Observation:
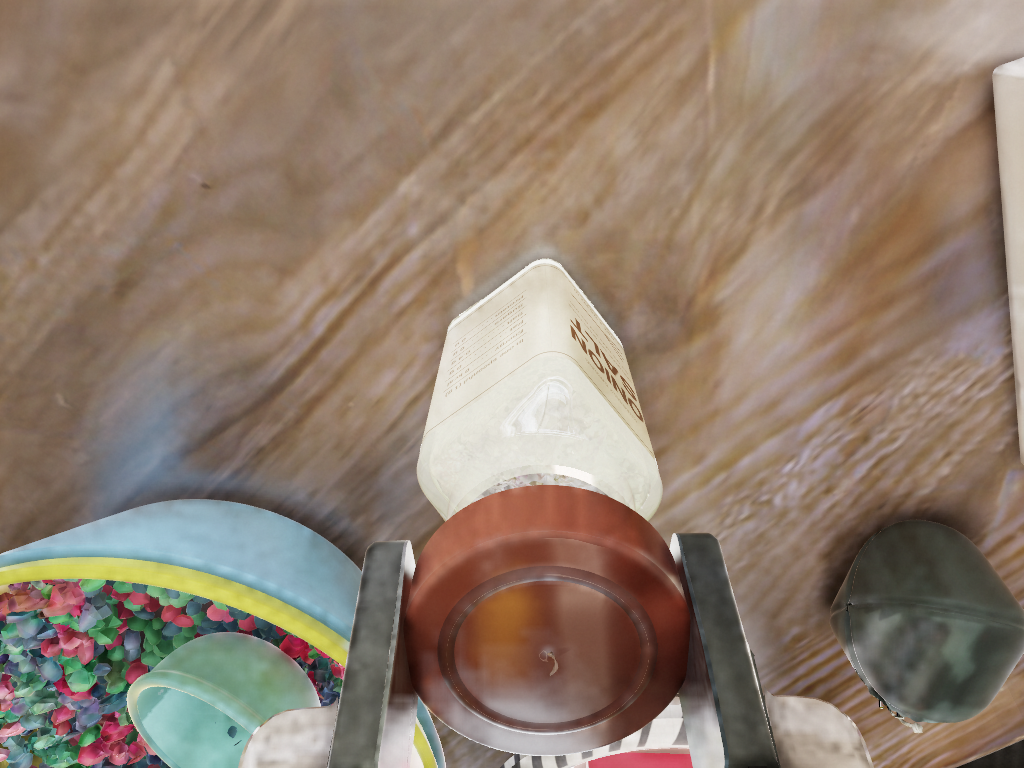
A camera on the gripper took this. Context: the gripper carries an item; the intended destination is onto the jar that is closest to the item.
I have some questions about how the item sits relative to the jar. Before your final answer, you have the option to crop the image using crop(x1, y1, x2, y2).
crop(400, 348, 820, 768)
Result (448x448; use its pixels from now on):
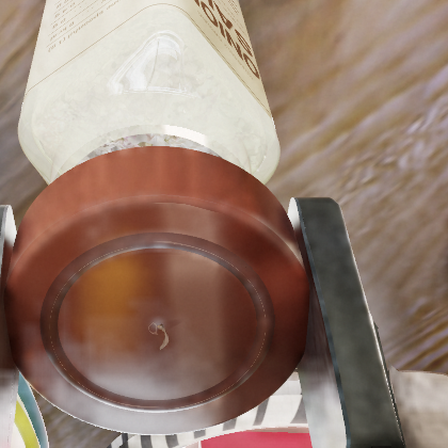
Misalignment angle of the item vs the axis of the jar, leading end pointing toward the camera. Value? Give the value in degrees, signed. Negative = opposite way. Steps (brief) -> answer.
Leading end at (154, 267)
10 mm back along its center line: (156, 315)
If it were straight, that would be at (156, 315)
The difference has a component of 0.9 px toward the camera
At about 5.13 px/mm, that's 0.9 / 5.13 = 0.2 mm
Its rear end leans asin(0.2 / 10) = 1° that way, so its leading end points away from the camera
Final answer: -1
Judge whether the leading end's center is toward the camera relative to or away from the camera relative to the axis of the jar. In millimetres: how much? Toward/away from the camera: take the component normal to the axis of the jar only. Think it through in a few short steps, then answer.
Leading end at (154, 267), jar at (152, 213)
Gap along the axis ≈ 21.2 mm
Pushed straight on, it lands at (151, 185)
Its miss has a component of 28.2 px toward the camera
Scale that way ≈ 4.46 px/mm
Offset = 28.2 / 4.46 = 6.3 mm
Final answer: toward, 6.3 mm
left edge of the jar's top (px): (46, 216)
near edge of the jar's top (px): (148, 123)
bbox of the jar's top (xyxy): [47, 124, 257, 292]
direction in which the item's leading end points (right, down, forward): [0.01, -0.43, 0.90]
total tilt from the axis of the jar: 1°
